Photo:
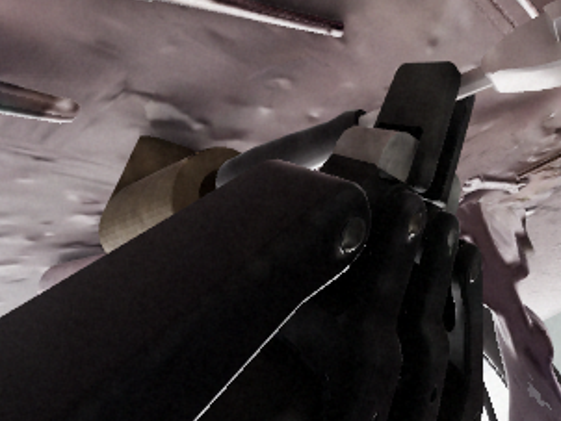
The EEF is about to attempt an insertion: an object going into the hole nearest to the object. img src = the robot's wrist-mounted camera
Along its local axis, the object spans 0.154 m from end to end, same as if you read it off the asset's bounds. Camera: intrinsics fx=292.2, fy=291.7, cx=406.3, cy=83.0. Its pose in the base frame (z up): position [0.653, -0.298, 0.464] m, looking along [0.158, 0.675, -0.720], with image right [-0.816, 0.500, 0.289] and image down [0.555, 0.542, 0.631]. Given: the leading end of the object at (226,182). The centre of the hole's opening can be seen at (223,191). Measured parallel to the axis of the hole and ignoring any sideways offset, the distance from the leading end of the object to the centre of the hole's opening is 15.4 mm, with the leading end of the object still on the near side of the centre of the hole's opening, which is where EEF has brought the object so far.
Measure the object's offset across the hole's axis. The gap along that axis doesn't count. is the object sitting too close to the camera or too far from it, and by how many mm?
too close to the camera, 8.2 mm

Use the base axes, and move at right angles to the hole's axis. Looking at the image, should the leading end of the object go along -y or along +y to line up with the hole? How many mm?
+y, 8.4 mm

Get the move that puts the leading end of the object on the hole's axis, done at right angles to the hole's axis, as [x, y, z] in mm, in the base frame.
[-0.7, 8.4, -2.5]

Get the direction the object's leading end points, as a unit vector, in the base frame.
[0.97, 0.01, -0.25]

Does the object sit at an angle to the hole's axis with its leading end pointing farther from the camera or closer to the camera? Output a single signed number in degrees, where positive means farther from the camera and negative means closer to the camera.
0

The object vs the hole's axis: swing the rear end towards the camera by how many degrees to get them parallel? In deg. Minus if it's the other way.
0
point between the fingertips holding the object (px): (439,77)
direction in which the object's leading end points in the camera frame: [-0.86, 0.38, 0.34]
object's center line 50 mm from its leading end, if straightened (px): (312,148)
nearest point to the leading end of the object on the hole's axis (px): (244,182)
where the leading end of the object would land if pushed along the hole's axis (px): (204,191)
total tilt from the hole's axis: 1°
